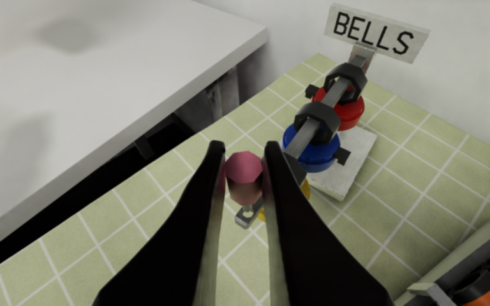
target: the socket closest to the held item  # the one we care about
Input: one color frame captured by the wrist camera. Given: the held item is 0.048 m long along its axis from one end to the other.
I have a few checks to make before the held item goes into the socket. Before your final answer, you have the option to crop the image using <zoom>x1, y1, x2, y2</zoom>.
<zoom>190, 150, 290, 250</zoom>
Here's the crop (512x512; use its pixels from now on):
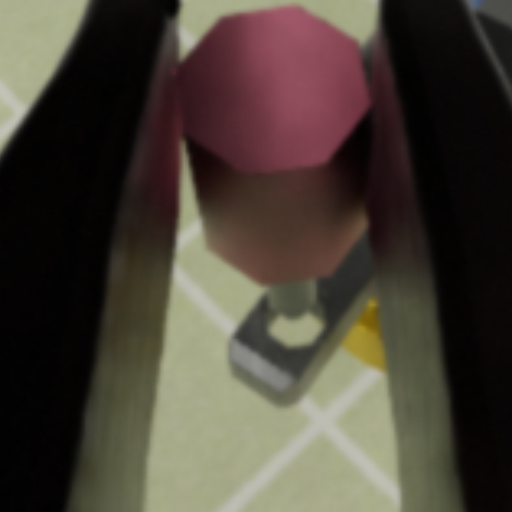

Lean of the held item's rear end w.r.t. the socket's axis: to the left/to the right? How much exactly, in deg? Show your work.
Lower end at [293, 311]
30 mm back along its center line: [281, 187]
If it were straight, that would be at [286, 181]
The difference has a component of 4.9 px to the left
At about 11.13 px/mm, that's 4.9 / 11.13 = 0.4 mm
Its rear end leans asin(0.4 / 30) = 1° that way, so its lower end points to the right
Final answer: 1° left

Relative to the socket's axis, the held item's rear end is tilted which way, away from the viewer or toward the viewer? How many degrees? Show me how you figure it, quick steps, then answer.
If it were straight, the held item would be seen about 22° from end-on
It's seen about 21° from end-on
Its rear end leans 22 - 21 = 1° toward the viewer, so its lower end points away from the viewer
Final answer: 1° toward

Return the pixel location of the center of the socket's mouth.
[295, 315]

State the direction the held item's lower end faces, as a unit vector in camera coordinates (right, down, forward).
[0.04, 0.55, 0.83]

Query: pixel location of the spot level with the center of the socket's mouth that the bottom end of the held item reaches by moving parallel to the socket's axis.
[293, 320]
